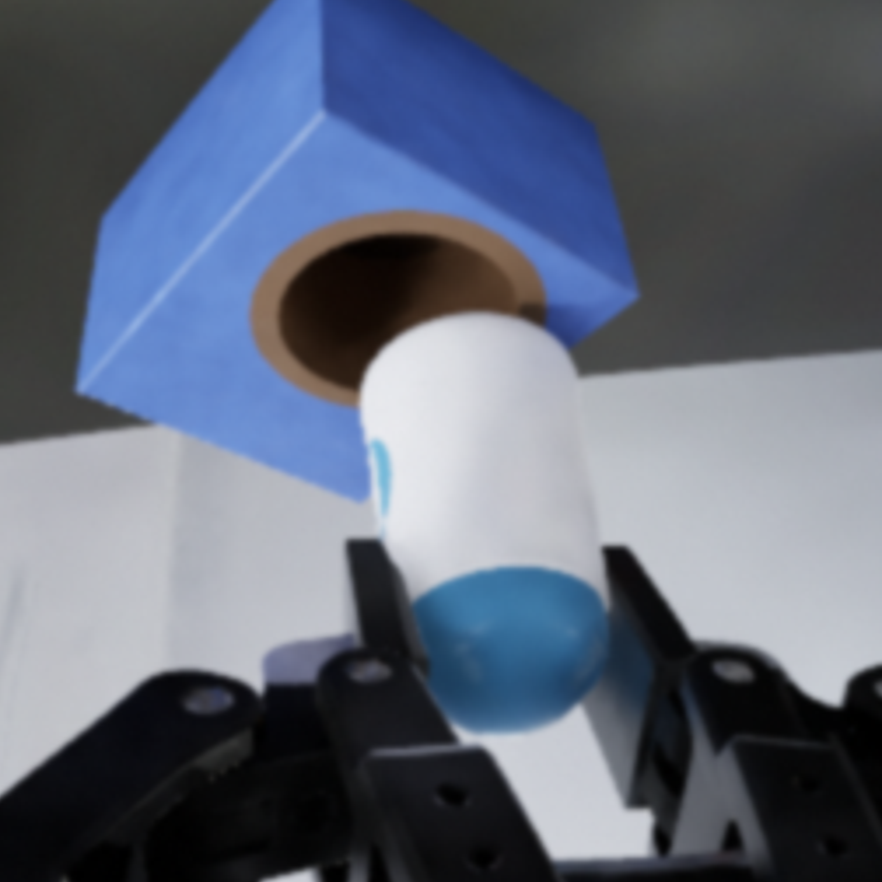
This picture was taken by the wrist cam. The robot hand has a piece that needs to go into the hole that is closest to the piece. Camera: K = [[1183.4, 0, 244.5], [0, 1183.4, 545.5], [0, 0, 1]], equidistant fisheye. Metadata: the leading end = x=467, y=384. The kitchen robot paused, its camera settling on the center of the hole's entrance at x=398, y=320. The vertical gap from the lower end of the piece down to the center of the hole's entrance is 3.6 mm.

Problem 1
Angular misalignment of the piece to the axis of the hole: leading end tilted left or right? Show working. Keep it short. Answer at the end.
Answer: Leading end at x=467, y=384
50 mm back along its center line: x=505, y=655
If it were straight, that would be at x=493, y=673
The difference has a component of 12.3 px right
At about 7.44 px/mm, that's 12.3 / 7.44 = 1.7 mm
Its rear end leans asin(1.7 / 50) = 2° that way, so its leading end points left
Final answer: left
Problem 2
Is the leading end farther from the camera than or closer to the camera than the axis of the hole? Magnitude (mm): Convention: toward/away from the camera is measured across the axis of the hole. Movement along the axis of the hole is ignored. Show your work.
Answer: Leading end at x=467, y=384, hole at x=398, y=320
Gap along the axis ≈ 3.6 mm
Pushed straight in, it lands at x=465, y=367
Its miss has a component of 52.2 px farther from the camera
Scale that way ≈ 4.19 px/mm
Offset = 52.2 / 4.19 = 12.5 mm
Final answer: 12.5 mm farther
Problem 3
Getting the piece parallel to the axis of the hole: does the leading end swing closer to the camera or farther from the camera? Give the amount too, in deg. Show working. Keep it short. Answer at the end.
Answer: Leading end at x=467, y=384
50 mm back along its center line: x=505, y=655
If it were straight, that would be at x=493, y=673
The difference has a component of 15.9 px closer to the camera
At about 3.2 px/mm, that's 15.9 / 3.2 = 5.0 mm
Its rear end leans asin(5.0 / 50) = 6° that way, so its leading end points farther from the camera
Final answer: 6 degrees closer
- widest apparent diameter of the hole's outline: 241 px
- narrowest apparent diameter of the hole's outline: 161 px
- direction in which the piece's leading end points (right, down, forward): [0.02, -0.80, 0.61]
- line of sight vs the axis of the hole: 48 degrees
